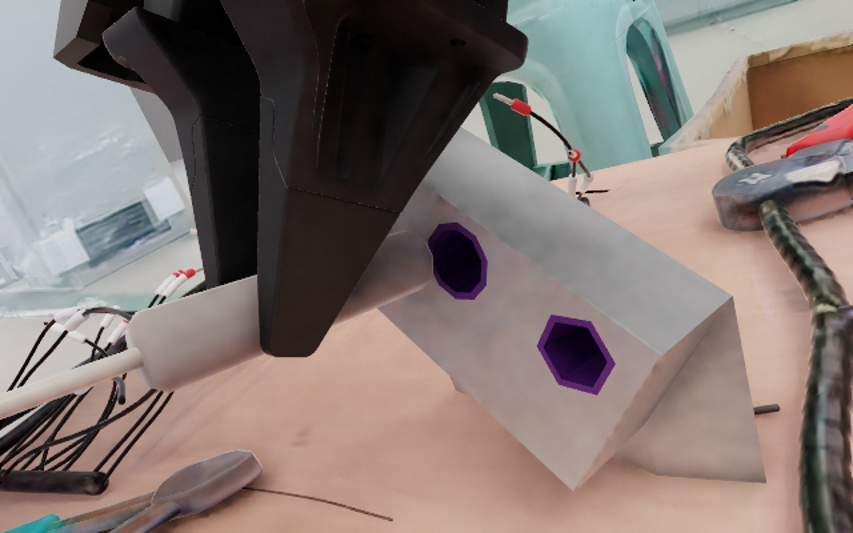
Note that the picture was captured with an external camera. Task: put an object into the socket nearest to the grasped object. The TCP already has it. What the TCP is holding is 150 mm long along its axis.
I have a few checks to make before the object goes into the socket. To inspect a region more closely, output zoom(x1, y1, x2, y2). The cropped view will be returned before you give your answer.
zoom(250, 90, 590, 430)
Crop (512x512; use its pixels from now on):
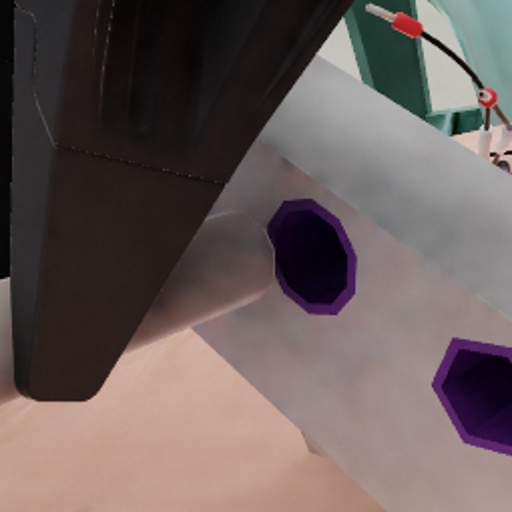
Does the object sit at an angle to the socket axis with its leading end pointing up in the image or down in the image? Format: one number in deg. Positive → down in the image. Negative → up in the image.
1
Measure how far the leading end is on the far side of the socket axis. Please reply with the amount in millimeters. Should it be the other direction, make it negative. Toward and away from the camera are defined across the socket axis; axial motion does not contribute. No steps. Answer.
8
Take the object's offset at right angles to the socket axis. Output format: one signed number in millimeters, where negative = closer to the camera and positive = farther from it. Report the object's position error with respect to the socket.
8
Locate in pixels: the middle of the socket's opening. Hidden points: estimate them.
(310, 257)
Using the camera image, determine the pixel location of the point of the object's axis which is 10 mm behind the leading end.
(209, 266)
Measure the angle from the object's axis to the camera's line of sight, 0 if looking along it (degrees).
50
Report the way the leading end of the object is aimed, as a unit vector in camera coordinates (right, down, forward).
[0.71, -0.27, 0.65]
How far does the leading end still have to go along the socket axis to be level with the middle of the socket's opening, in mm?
6 mm
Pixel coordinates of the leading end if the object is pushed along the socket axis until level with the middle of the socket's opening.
(273, 242)
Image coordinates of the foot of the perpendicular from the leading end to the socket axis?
(286, 267)
